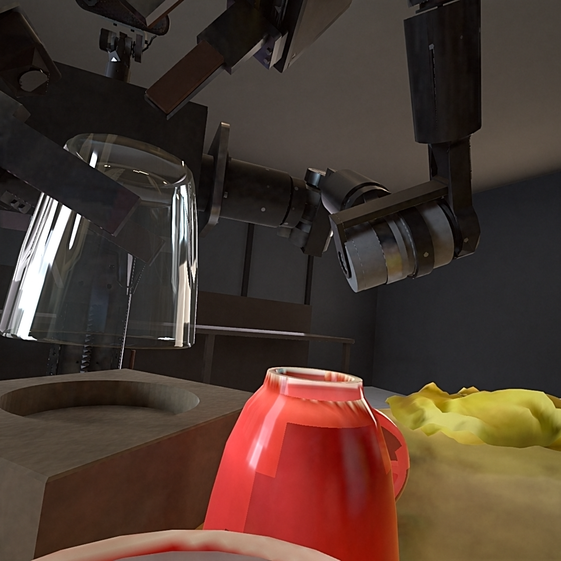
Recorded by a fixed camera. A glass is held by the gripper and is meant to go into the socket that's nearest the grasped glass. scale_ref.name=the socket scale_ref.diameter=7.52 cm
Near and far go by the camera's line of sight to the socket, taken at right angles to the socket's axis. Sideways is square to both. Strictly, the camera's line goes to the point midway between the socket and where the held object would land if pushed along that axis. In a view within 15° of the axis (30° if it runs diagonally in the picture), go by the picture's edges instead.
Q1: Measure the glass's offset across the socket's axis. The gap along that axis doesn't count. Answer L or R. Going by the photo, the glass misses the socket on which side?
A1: L

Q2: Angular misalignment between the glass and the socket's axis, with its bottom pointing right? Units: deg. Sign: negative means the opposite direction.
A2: -1

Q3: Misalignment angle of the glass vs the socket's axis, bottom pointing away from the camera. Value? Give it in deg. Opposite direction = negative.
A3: -1
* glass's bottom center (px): (105, 339)
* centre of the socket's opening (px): (108, 396)
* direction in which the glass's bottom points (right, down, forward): [-0.10, 0.99, -0.13]
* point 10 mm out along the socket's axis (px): (112, 372)
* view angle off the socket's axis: 77 degrees

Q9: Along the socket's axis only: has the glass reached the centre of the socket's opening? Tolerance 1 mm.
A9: no
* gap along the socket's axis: 23.6 mm
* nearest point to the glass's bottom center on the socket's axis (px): (117, 340)
